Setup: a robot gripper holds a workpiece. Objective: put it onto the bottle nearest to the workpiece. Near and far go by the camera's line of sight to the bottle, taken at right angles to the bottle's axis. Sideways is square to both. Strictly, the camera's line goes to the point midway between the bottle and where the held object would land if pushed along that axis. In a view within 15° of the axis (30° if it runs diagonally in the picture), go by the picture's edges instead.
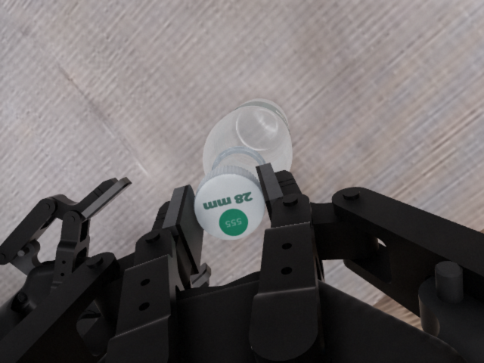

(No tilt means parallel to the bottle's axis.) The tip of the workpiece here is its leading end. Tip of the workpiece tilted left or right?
Left
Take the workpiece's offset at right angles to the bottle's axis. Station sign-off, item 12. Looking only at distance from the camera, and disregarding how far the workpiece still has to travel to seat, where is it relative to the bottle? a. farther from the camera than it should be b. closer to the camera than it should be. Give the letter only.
a
